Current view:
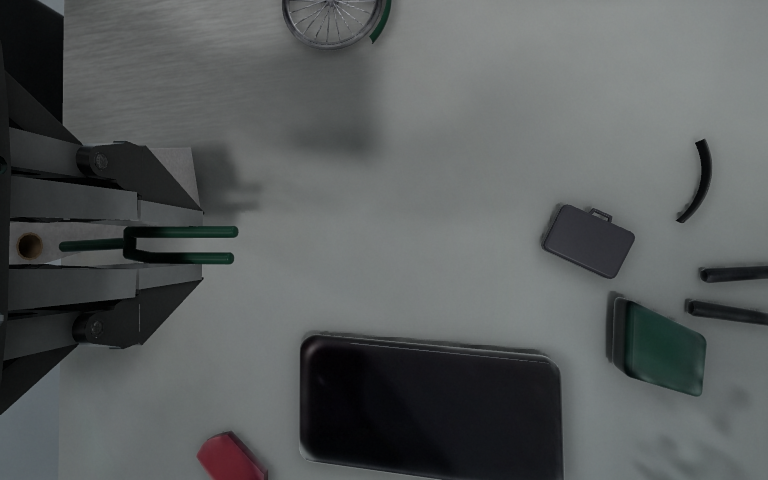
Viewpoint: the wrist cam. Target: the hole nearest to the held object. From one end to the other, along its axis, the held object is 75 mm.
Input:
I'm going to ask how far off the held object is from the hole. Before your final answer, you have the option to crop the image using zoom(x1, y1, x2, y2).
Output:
zoom(0, 170, 160, 330)
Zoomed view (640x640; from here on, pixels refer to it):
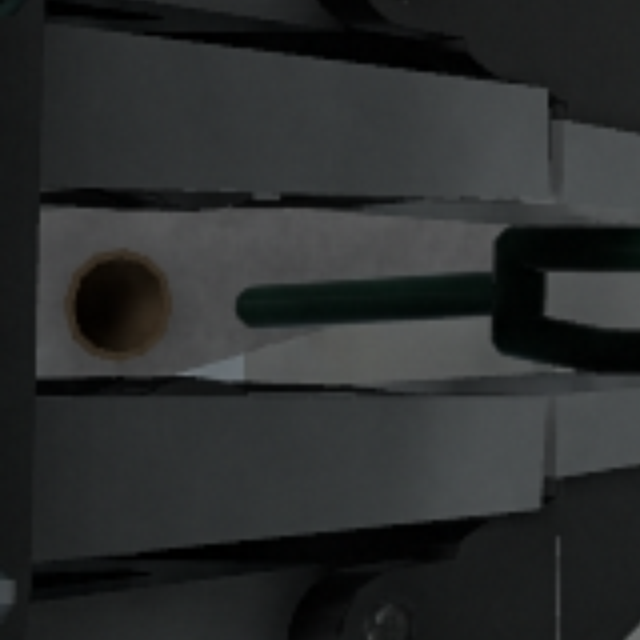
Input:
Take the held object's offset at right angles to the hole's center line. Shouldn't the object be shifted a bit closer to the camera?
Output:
Yes
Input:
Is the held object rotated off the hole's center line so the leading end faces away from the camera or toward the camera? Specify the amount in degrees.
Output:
Away, 1°
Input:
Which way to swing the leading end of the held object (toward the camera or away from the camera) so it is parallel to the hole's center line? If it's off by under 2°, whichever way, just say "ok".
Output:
ok
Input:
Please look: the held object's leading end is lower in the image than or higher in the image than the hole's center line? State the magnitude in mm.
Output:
Lower, 0.3 mm
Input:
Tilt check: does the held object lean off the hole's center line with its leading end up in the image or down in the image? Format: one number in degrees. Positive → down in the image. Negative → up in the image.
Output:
0
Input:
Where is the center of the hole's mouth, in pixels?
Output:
(120, 305)
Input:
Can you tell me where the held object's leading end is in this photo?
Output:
(249, 307)
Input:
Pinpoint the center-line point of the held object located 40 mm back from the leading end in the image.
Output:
(607, 304)
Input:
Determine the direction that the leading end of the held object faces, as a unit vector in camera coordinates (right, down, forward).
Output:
[-0.99, 0.01, 0.16]
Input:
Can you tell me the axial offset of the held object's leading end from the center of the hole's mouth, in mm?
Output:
13.1 mm
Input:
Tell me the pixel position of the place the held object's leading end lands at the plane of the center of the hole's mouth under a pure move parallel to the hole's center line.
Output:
(136, 308)
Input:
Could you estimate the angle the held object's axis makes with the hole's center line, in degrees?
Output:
1°
